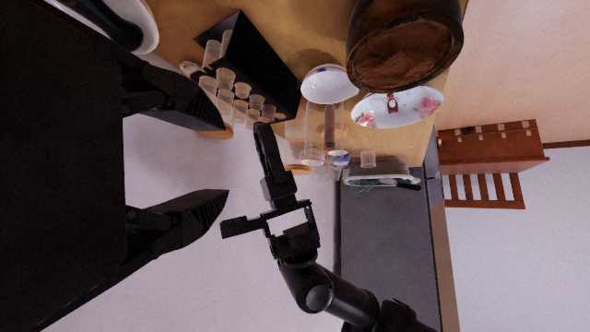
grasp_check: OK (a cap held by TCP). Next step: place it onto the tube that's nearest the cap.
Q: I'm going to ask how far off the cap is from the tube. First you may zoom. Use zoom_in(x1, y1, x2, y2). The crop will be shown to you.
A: zoom_in(220, 80, 320, 180)
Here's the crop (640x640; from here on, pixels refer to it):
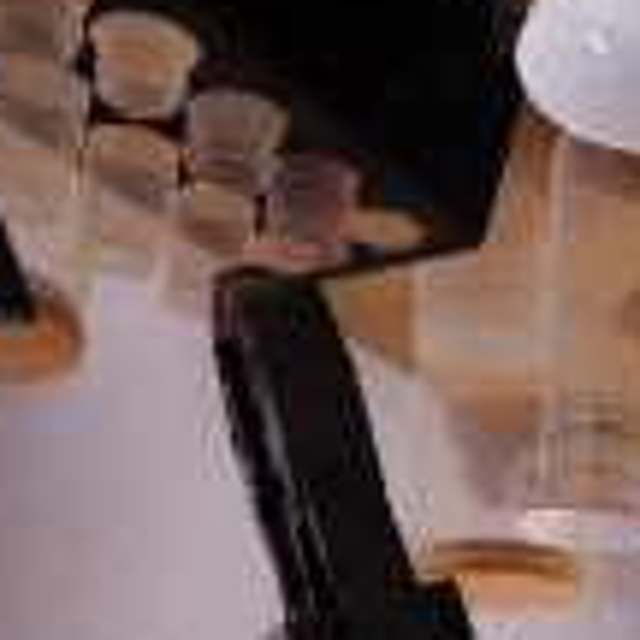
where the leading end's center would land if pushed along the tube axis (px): (262, 247)
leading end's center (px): (258, 285)
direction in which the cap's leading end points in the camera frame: [0.00, -0.98, 0.20]
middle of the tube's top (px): (305, 253)
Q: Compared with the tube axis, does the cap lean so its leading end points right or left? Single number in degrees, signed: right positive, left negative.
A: -3
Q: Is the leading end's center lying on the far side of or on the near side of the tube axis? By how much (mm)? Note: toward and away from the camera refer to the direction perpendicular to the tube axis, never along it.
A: Can't tell exactly from this view: probably between 6.0 mm to the near side and 13.0 mm to the far side. I'd look again from closer, or from another side.
